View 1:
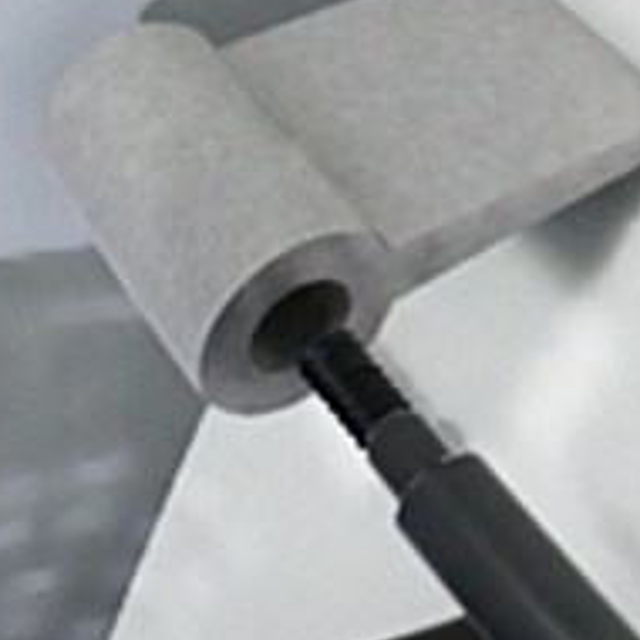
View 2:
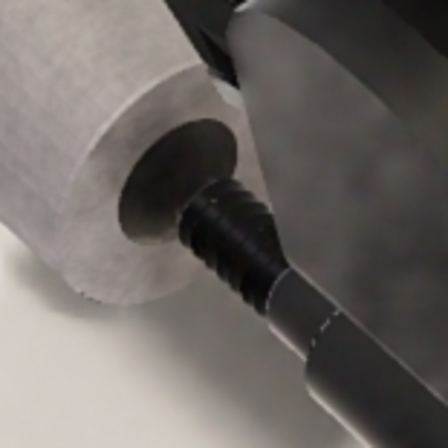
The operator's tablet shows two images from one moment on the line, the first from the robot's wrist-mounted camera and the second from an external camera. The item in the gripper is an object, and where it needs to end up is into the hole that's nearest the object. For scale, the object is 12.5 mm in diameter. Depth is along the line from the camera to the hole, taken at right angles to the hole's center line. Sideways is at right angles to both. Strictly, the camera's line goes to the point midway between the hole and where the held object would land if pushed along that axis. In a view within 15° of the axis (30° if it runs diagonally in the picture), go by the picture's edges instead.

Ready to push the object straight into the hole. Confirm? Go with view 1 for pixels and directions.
Yes. It's lined up and straight, so push it straight in.
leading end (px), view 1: (316, 341)
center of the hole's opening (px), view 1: (301, 327)
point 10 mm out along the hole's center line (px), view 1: (346, 383)
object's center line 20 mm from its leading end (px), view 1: (412, 459)
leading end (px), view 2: (197, 200)
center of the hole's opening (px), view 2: (178, 182)
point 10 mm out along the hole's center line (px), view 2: (241, 238)
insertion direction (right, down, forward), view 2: [-0.58, -0.55, 0.60]
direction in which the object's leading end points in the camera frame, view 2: [-0.57, -0.56, 0.61]
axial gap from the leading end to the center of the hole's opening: 2.7 mm
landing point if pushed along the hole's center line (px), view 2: (180, 185)
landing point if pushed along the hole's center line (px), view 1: (304, 326)

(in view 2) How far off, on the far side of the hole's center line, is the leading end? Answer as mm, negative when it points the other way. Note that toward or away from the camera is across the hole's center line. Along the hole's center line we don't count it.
0.6
